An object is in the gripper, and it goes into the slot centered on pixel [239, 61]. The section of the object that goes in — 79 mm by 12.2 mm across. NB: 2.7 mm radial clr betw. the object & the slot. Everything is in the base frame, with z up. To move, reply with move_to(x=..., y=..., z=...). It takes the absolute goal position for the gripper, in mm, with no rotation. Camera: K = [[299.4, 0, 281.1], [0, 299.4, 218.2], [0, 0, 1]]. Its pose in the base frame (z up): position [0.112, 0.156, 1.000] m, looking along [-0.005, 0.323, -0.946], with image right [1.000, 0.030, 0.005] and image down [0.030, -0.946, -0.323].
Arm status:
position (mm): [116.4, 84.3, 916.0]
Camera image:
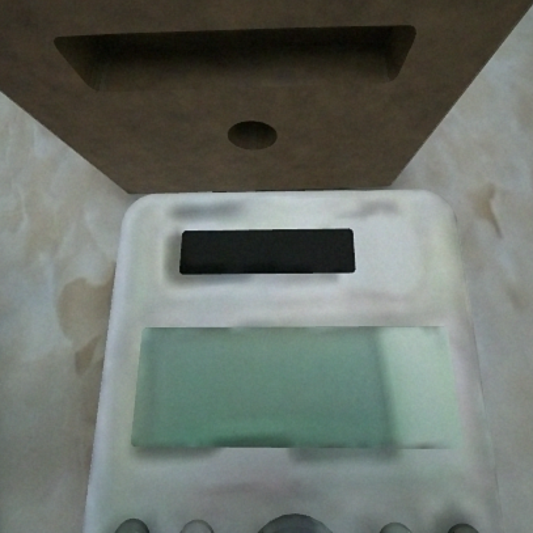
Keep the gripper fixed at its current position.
move_to(x=116.4, y=84.3, z=916.0)

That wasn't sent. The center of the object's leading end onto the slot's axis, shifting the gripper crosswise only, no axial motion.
move_to(x=105.3, y=83.7, z=927.7)
